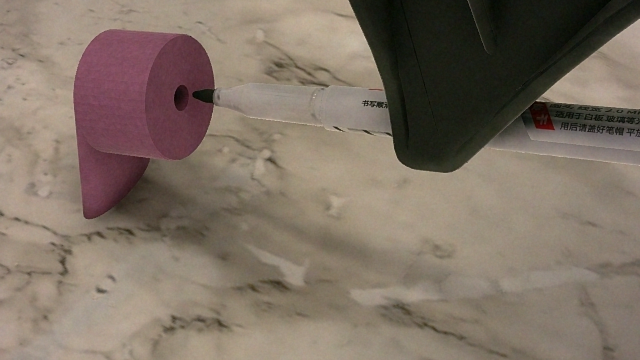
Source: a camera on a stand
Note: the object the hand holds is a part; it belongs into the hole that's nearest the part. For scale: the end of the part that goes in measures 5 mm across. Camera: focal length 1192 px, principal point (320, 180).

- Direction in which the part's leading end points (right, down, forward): [-0.89, -0.11, 0.45]
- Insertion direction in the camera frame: [-0.89, -0.11, 0.44]
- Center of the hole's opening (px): (181, 97)
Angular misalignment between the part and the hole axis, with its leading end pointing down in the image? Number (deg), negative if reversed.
0
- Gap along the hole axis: 0.5 mm
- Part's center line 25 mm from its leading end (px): (284, 103)
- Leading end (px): (192, 94)
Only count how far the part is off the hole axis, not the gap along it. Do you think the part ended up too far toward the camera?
No
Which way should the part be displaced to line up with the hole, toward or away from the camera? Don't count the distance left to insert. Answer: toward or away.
toward
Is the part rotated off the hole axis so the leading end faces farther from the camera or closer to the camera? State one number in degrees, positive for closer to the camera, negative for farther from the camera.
0
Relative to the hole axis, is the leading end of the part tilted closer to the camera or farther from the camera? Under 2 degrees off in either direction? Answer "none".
none
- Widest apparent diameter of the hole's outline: 27 px
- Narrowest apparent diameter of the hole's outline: 15 px
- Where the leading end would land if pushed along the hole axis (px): (191, 94)
